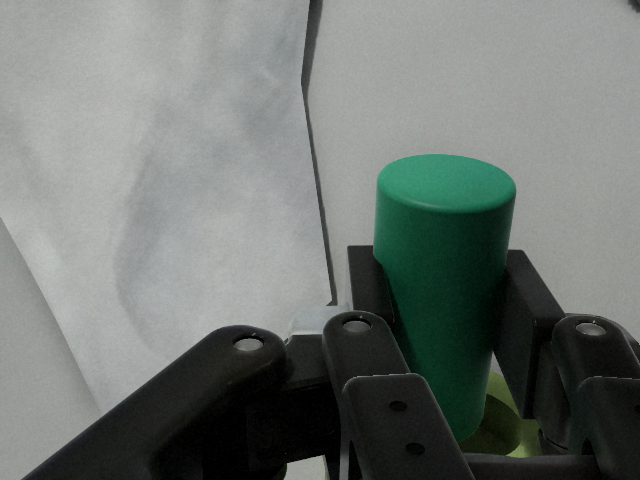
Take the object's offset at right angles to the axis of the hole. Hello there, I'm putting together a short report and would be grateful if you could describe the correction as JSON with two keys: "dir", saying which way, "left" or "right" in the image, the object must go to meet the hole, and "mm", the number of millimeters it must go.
{"dir": "right", "mm": 7.6}
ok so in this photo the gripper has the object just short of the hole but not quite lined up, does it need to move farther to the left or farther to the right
farther to the right
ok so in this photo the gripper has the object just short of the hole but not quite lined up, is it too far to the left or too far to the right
too far to the left
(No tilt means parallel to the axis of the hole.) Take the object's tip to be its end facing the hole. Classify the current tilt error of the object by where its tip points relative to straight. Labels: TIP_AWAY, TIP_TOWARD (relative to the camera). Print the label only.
TIP_AWAY
